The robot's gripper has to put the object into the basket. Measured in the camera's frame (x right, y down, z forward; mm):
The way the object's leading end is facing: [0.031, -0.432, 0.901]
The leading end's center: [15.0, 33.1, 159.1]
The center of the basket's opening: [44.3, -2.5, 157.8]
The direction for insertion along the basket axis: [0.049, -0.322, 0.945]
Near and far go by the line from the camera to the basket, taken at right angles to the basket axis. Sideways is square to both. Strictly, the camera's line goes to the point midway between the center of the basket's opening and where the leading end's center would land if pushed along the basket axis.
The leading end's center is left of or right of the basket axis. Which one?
left
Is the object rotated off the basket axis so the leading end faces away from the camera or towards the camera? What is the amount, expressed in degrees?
towards, 7°
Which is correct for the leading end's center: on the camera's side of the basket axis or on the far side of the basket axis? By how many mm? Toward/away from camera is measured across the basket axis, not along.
far side, 22.9 mm
